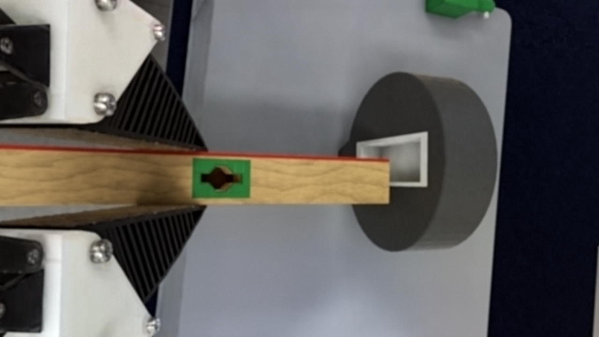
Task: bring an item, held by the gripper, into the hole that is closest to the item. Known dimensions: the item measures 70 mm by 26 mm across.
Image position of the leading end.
[358, 180]
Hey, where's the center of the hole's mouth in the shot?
[387, 161]
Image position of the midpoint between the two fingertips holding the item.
[183, 177]
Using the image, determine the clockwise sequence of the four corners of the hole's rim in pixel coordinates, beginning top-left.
[360, 145], [420, 136], [420, 182], [360, 182]
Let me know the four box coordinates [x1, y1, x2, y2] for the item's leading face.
[333, 159, 389, 203]
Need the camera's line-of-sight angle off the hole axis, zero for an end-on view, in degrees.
57
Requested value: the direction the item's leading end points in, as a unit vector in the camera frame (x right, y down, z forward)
[0.92, 0.02, 0.40]
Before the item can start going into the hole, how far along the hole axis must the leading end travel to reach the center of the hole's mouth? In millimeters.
17 mm
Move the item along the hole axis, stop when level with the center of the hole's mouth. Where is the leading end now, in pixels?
[381, 180]
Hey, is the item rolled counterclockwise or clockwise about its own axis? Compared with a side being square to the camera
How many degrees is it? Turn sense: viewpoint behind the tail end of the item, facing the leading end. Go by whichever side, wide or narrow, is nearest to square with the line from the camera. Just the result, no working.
0°
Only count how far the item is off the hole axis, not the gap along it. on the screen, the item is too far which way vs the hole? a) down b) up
a
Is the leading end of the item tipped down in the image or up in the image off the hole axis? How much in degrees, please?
0°
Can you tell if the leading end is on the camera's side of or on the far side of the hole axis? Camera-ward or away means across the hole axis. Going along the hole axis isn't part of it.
far side
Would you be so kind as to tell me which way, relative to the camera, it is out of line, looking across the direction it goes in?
Away from the camera
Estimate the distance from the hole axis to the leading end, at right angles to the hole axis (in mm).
15
